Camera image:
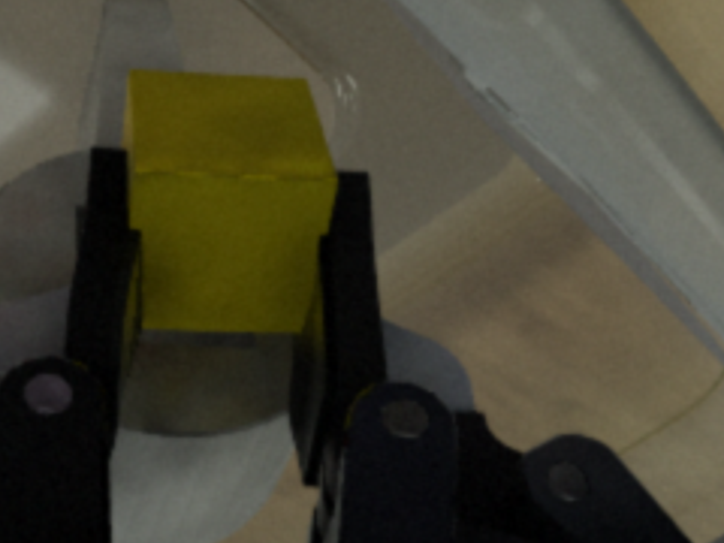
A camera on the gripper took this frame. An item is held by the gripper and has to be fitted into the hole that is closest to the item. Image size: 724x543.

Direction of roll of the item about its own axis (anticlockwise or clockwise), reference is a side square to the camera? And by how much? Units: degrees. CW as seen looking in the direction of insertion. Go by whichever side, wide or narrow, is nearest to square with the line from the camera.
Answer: anticlockwise, 10°

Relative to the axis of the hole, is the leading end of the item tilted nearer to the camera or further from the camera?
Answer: nearer

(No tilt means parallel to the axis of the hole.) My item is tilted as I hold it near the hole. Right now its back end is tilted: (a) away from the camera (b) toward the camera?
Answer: a

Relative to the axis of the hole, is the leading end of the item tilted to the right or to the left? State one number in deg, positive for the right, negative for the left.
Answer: +8

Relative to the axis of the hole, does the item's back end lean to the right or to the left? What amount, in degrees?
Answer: left, 8°

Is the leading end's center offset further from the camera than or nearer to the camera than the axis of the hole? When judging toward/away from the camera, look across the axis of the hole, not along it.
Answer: nearer

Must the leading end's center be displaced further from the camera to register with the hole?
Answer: yes

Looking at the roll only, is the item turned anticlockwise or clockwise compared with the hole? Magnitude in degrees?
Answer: clockwise, 2°

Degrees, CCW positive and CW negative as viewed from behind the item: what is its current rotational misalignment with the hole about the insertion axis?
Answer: -2°

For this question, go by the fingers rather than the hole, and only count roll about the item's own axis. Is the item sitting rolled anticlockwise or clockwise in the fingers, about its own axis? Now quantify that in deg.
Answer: anticlockwise, 5°

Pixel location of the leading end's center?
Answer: [205, 273]

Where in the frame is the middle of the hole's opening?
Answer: [162, 275]

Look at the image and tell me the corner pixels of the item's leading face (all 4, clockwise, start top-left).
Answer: [114, 215], [282, 222], [307, 334], [117, 328]

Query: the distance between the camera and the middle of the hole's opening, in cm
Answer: 19.3 cm

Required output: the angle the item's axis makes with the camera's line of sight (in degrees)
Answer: 52°

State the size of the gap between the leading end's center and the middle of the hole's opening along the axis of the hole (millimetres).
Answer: 12.7 mm

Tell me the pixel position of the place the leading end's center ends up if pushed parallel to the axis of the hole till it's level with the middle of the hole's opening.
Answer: [186, 329]

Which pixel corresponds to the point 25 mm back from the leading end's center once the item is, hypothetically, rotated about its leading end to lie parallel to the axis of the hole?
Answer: [249, 142]
